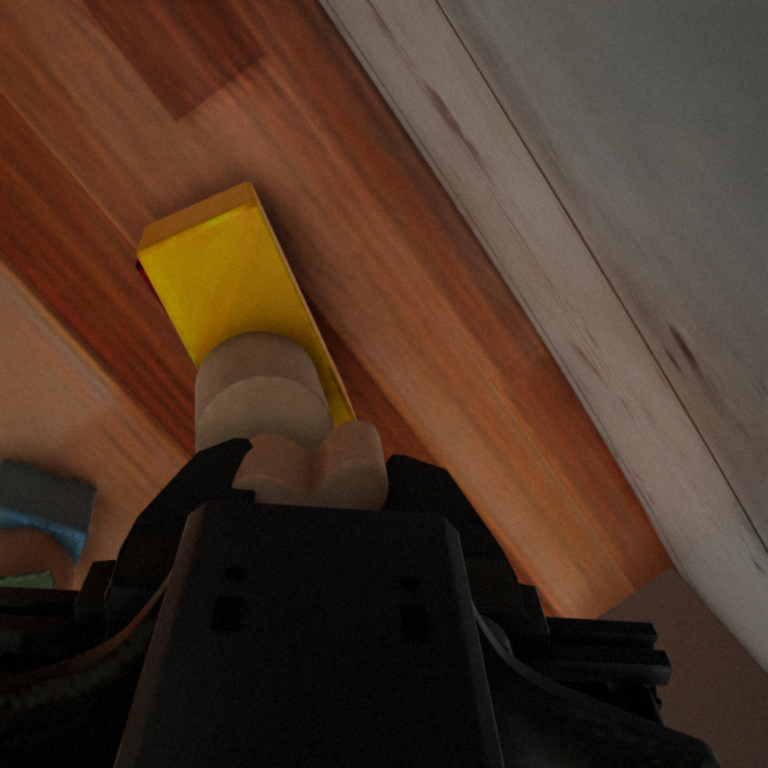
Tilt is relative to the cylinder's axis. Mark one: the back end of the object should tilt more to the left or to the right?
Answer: right
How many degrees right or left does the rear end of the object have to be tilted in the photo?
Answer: 6.1° right.
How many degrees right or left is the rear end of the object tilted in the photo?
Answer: 6.1° left.
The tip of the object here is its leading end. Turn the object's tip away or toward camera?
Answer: toward
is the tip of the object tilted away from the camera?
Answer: yes
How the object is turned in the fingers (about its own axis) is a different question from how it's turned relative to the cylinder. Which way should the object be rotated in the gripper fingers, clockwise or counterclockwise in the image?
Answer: Clockwise
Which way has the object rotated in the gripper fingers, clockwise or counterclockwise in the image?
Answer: Counterclockwise
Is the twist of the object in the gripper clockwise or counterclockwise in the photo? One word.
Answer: counterclockwise
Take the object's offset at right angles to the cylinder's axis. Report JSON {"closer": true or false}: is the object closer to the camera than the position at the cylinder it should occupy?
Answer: {"closer": false}
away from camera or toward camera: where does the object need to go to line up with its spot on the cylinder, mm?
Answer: toward camera, 5.2 mm
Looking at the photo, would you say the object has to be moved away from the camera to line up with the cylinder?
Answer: No
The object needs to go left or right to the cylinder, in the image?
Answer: Left
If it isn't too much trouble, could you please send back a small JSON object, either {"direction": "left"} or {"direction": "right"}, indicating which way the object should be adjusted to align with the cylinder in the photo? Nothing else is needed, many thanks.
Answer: {"direction": "left"}
